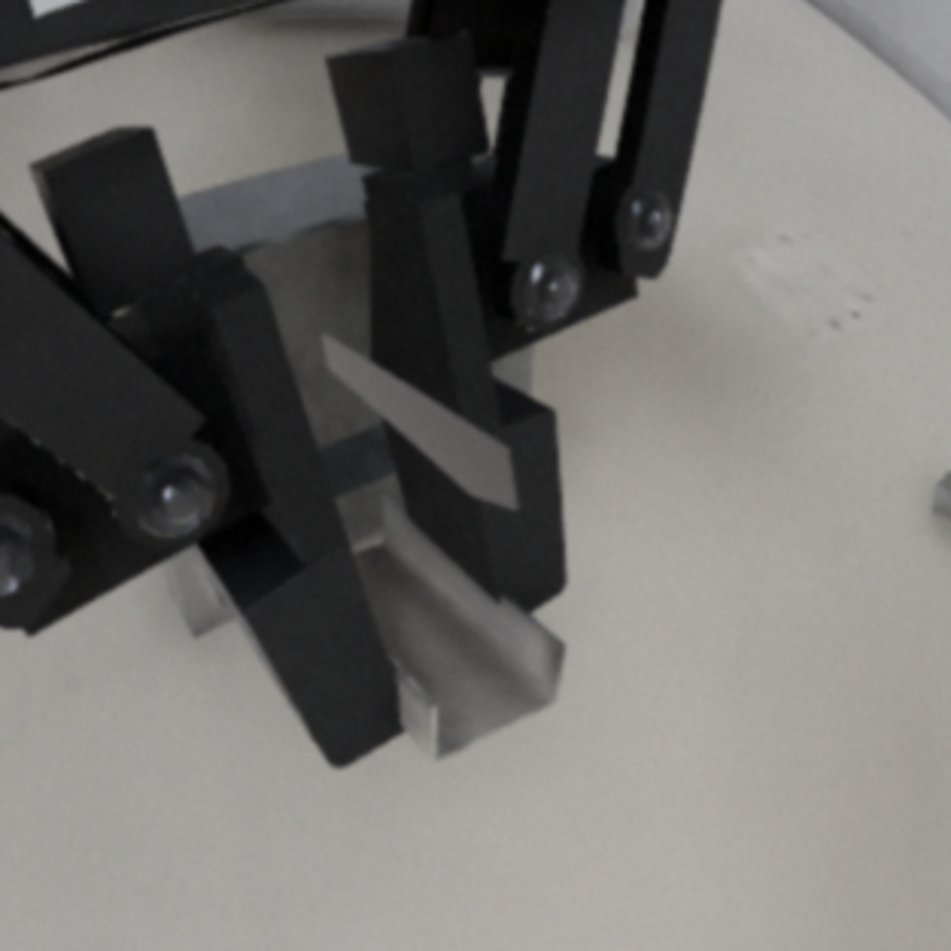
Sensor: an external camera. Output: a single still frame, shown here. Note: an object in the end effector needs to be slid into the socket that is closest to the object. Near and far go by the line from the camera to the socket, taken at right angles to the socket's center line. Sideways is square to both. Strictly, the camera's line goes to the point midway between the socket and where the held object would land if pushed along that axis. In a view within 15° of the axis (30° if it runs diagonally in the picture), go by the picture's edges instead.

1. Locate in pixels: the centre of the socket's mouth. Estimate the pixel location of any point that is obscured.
[349, 465]
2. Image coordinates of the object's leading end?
[333, 536]
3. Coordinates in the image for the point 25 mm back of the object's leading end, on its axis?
[479, 685]
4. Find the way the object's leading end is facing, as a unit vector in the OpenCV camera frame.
[-0.55, -0.49, 0.68]
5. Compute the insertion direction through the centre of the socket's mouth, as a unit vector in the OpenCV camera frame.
[-0.57, -0.57, 0.59]
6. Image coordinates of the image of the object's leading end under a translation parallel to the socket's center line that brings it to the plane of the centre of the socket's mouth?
[296, 495]
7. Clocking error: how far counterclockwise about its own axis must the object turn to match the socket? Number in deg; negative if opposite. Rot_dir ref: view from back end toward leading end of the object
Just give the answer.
7
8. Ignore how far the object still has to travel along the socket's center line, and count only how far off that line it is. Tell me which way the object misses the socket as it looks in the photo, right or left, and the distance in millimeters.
Left, 6 millimeters
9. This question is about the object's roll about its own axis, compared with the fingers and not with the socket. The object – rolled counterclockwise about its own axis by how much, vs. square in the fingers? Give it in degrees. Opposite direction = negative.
-13
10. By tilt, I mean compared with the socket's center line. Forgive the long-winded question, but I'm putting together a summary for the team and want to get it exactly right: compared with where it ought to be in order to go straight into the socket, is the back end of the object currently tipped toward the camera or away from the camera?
Toward
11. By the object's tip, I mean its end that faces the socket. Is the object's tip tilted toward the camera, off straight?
No.
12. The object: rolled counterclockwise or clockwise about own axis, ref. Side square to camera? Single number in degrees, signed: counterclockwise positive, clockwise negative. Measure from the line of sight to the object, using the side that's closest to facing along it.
-33
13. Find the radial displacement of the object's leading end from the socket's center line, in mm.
7 mm
